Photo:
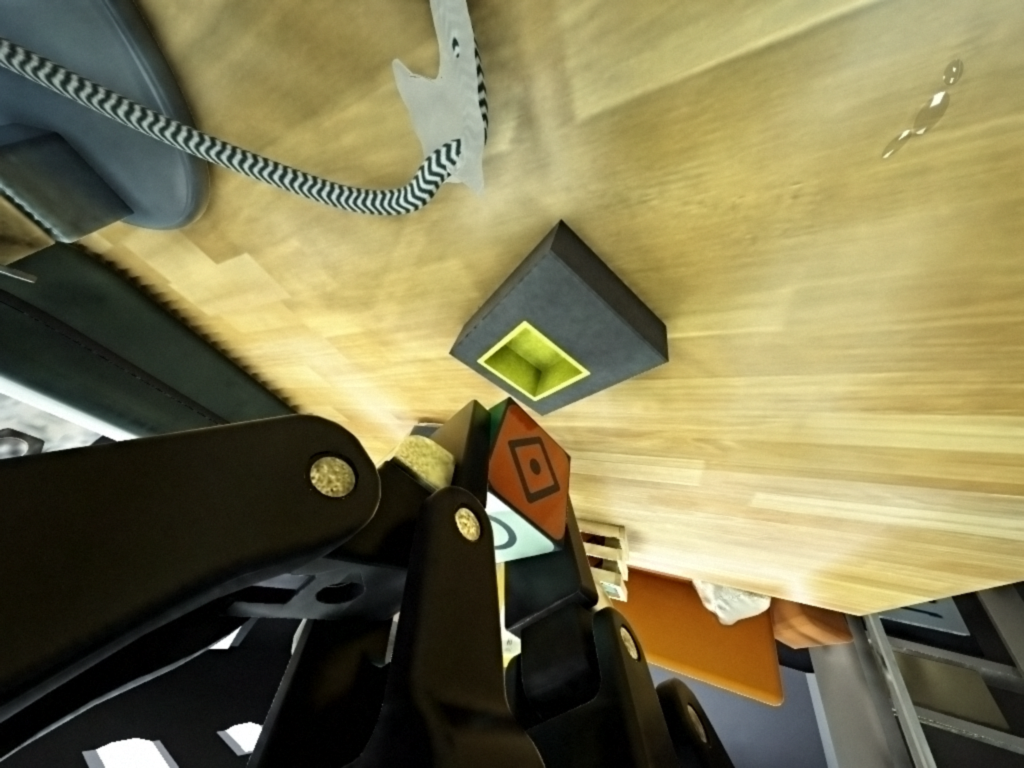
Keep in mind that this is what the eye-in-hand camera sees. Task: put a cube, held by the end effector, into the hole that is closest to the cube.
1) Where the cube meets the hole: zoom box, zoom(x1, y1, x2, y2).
zoom(310, 210, 700, 600)
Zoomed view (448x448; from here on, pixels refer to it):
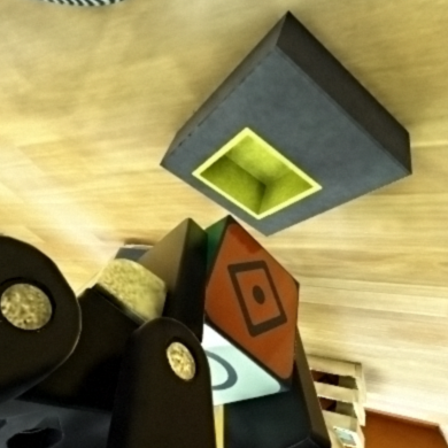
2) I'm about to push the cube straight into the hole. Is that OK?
No. Tilt the cube's back end 16.1° away from the camera, pivoting on its leading end. Roll it 6.4° counterclockwise, as seen from its back end. Move the cube 10 mm away from the camera. Then slide it straight in.
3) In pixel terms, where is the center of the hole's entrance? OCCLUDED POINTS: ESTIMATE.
(253, 180)
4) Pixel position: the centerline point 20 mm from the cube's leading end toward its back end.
(208, 331)
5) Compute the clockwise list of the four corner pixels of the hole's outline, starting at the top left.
(198, 174), (247, 134), (313, 186), (258, 215)
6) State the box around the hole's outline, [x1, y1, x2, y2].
[198, 134, 313, 215]
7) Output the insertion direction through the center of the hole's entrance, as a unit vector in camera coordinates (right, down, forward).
[0.26, -0.77, 0.59]
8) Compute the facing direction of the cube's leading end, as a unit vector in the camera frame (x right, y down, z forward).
[0.21, -0.58, 0.79]
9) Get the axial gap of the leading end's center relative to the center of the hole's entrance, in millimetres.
43 mm
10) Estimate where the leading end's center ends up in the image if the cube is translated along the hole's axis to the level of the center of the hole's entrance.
(259, 162)
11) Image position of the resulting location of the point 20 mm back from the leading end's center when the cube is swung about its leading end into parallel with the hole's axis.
(205, 340)
